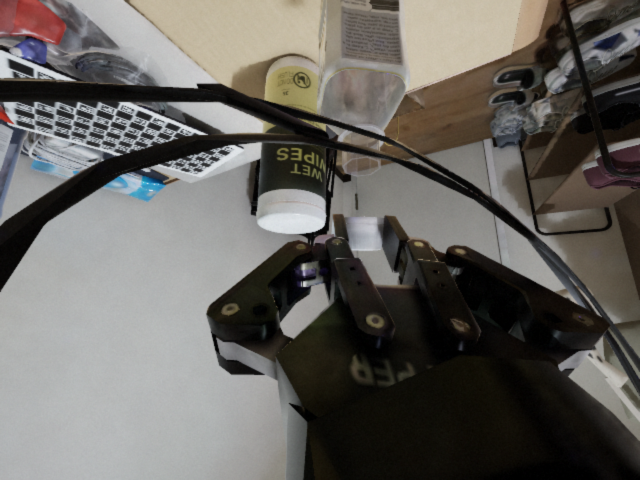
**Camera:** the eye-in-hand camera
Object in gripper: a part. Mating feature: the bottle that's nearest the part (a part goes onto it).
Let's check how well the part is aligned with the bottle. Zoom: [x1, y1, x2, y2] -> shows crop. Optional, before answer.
[320, 140, 450, 270]
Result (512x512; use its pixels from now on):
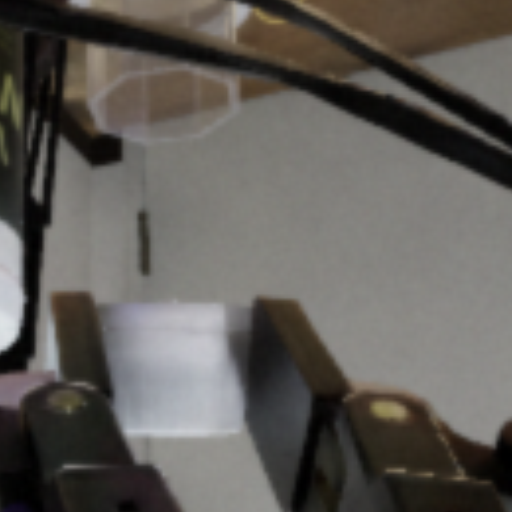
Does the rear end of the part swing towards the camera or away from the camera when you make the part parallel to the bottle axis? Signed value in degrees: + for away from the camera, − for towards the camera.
-14
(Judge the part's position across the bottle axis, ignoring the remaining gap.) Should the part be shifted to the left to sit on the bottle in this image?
No
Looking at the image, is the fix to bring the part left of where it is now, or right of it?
The fix is to bring it right.
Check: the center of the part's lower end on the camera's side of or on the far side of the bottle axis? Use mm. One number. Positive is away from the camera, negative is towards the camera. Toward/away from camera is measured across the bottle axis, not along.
13.3
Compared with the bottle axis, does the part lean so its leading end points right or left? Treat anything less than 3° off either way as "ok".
ok
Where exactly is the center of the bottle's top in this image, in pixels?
(164, 107)
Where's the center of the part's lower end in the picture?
(159, 309)
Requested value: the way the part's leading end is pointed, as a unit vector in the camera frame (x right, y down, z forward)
[0.01, -1.00, -0.01]
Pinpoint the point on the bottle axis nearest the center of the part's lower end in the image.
(169, 284)
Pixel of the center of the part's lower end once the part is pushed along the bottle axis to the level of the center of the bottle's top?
(155, 144)
